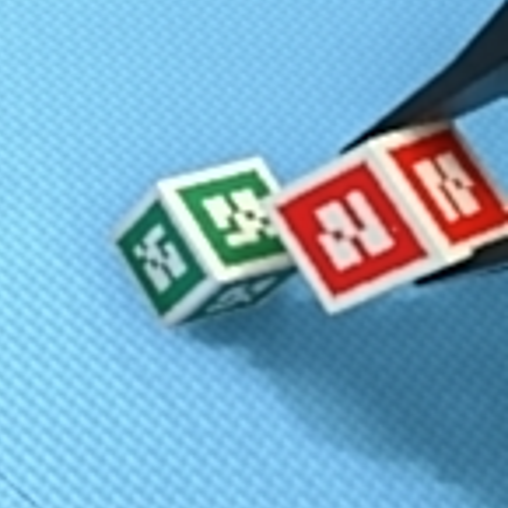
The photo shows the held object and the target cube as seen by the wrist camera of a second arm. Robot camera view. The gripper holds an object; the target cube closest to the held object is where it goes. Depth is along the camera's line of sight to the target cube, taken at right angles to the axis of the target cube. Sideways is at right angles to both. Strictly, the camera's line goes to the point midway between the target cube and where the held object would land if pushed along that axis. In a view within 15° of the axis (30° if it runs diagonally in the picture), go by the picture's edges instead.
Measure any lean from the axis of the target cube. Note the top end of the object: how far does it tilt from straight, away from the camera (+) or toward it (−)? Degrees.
11°
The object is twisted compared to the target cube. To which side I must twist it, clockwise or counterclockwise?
Clockwise
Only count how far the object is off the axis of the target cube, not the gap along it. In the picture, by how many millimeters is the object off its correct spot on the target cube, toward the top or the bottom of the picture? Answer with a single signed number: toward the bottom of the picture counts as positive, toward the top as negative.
+19.7 mm
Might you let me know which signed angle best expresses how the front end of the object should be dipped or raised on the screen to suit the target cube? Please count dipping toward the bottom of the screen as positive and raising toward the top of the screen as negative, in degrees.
+12°
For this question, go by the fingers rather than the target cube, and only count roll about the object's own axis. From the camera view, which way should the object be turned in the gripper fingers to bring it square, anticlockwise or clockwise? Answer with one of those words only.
clockwise
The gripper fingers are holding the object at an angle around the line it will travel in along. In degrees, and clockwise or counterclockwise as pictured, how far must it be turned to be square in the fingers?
5 degrees, clockwise
